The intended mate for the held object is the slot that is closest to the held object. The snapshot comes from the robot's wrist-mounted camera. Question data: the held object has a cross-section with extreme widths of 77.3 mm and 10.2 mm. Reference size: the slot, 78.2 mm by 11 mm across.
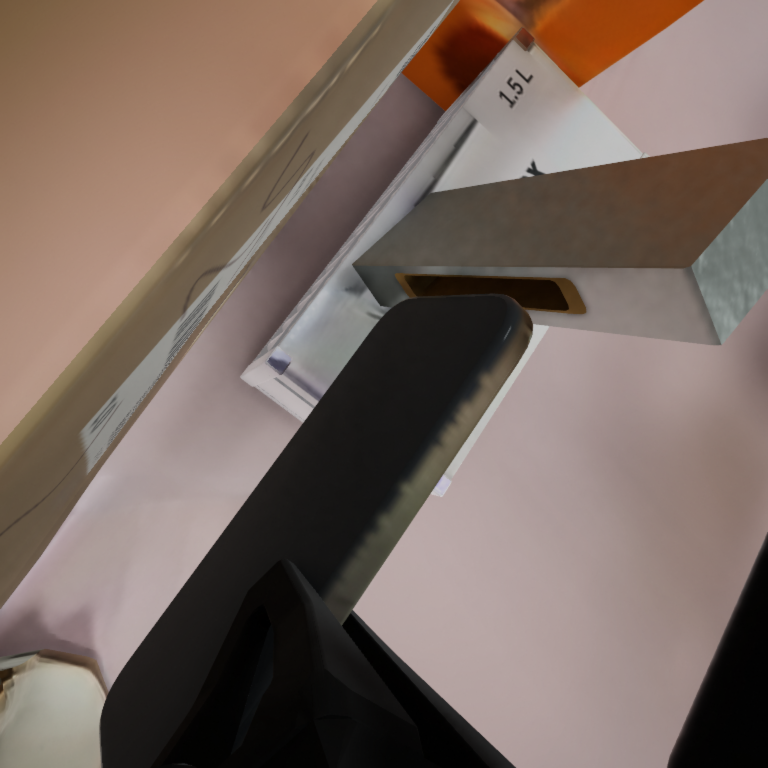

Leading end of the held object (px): (461, 302)
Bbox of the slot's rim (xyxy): [402, 275, 571, 311]
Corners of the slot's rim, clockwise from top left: (402, 275), (555, 280), (571, 311), (417, 298)
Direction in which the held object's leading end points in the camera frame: [0.57, -0.80, 0.19]
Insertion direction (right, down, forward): [0.68, -0.68, 0.27]
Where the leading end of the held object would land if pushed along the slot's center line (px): (481, 283)
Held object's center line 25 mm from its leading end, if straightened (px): (407, 356)
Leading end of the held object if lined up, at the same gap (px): (455, 309)

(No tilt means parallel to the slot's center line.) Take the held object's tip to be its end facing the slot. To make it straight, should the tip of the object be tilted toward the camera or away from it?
The tip should be tilted 5° away from the camera.

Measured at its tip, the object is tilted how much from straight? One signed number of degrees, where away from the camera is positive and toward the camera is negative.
-5°

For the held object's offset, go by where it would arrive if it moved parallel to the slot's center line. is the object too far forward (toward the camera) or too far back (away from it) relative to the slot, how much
too far forward, 7 mm

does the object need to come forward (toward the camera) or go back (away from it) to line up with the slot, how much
back, 7 mm

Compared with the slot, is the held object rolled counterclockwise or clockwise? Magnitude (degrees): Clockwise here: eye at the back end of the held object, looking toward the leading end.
6 degrees counterclockwise
